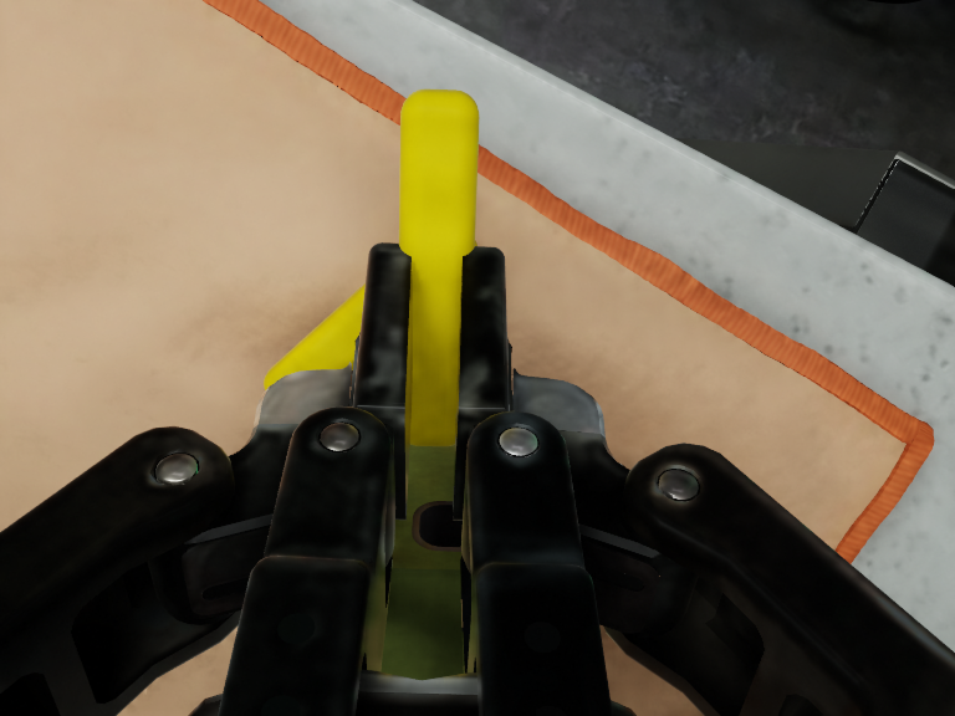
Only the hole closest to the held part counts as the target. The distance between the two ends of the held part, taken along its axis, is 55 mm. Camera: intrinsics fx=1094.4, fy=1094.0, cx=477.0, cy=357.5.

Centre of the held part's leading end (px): [432, 441]
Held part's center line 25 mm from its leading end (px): [435, 291]
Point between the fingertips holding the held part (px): [435, 297]
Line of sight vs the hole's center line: 52 deg
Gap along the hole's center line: 1.36 cm
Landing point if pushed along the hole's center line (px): [430, 509]
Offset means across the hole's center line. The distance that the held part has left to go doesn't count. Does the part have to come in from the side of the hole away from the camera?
Yes
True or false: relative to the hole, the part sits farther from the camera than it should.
True
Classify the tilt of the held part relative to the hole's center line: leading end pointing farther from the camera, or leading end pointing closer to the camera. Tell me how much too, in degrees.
10 deg closer
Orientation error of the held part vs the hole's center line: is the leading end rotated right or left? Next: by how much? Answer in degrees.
0 deg
